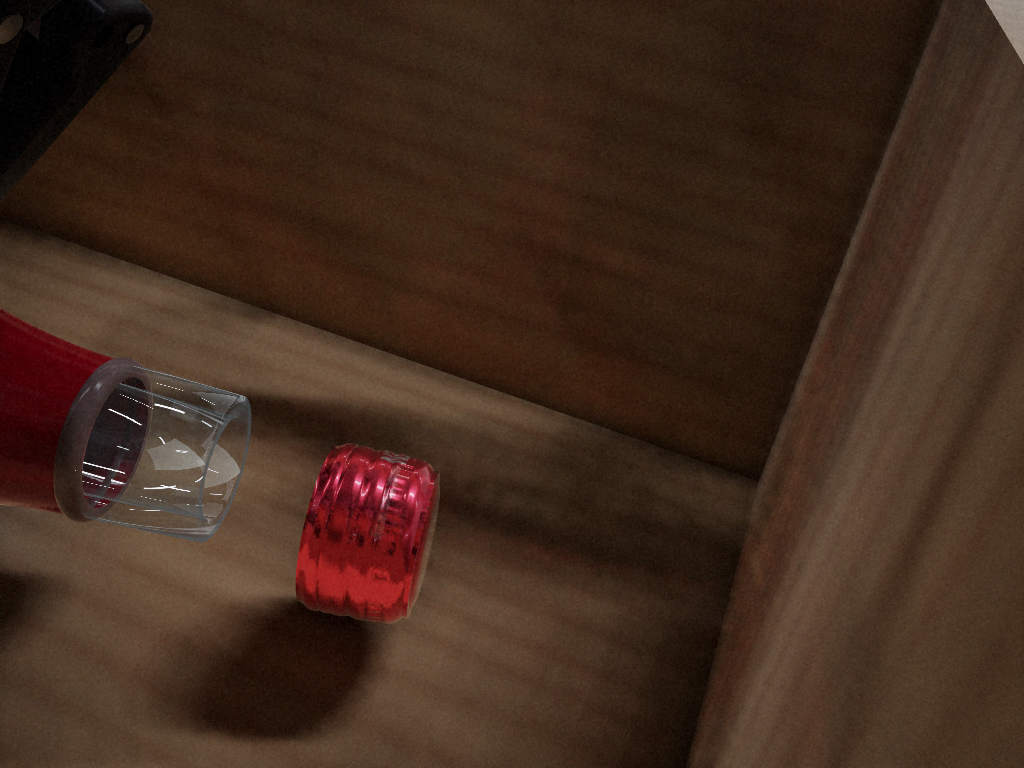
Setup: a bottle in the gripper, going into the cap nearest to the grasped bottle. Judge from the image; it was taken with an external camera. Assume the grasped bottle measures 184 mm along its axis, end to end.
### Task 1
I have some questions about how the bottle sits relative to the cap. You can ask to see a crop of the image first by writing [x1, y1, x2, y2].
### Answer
[10, 330, 420, 740]
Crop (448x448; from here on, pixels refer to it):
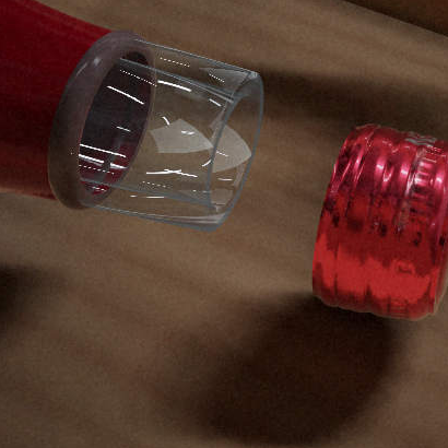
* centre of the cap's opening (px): (339,210)
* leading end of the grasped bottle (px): (233,151)
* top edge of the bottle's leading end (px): (257,72)
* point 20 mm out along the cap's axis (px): (213,184)
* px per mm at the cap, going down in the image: 6.6
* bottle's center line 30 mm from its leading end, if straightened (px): (36,110)
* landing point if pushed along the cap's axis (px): (339,173)
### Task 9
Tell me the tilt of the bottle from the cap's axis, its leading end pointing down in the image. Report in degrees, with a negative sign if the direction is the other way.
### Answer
2
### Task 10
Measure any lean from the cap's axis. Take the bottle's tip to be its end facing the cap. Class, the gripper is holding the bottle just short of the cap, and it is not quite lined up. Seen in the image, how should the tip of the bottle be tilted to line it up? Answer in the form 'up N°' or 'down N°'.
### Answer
up 2°
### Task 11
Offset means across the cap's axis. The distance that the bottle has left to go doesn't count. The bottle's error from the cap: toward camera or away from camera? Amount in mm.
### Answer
Toward camera, 7.4 mm.
